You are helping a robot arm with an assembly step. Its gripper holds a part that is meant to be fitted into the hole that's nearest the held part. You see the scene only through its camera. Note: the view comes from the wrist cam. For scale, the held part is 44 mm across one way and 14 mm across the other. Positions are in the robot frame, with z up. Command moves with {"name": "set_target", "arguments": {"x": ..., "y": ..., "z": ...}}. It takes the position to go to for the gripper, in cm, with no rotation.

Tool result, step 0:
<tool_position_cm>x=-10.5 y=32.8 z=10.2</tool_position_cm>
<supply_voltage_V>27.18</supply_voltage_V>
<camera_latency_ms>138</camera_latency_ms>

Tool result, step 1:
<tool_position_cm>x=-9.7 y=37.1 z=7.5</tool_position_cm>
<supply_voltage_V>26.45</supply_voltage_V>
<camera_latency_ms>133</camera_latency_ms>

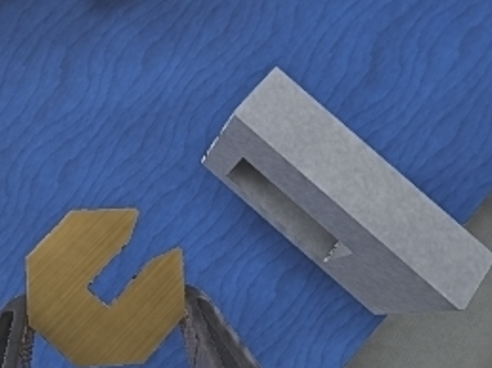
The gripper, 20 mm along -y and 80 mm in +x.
{"name": "set_target", "arguments": {"x": -1.7, "y": 35.1, "z": 7.5}}
